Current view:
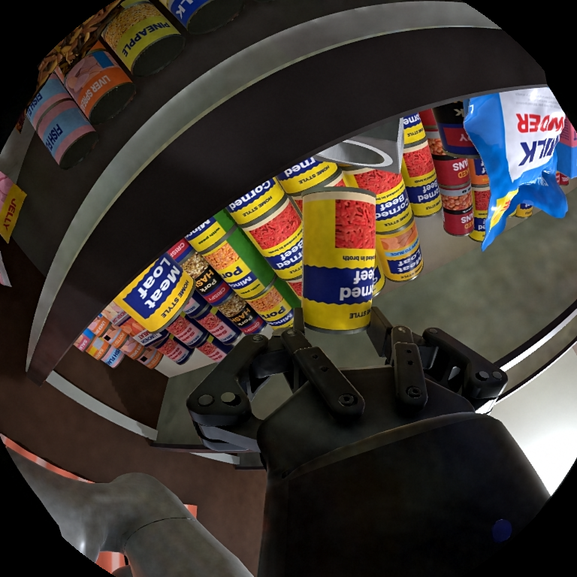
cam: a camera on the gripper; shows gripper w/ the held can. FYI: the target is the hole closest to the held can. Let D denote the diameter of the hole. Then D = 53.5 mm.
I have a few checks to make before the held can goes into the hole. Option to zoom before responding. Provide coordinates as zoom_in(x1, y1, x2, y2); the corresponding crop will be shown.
zoom_in(250, 70, 570, 390)
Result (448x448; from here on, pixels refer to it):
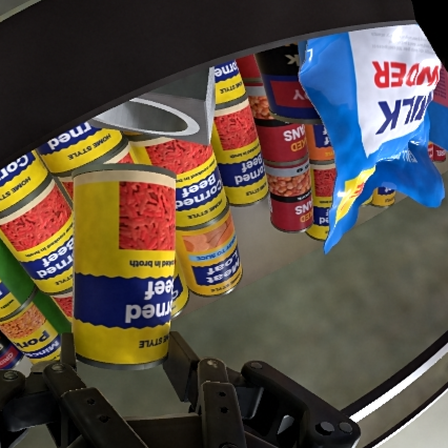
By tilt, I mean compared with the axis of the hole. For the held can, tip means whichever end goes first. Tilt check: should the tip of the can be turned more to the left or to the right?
right
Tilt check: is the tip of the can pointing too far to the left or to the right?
left
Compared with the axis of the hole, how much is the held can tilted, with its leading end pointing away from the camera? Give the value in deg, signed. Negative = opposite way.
7
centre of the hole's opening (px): (135, 116)
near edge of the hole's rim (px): (137, 102)
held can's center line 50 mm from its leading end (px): (123, 272)
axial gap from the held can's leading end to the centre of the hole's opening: 31.6 mm
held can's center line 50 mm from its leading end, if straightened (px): (105, 268)
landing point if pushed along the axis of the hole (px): (134, 116)
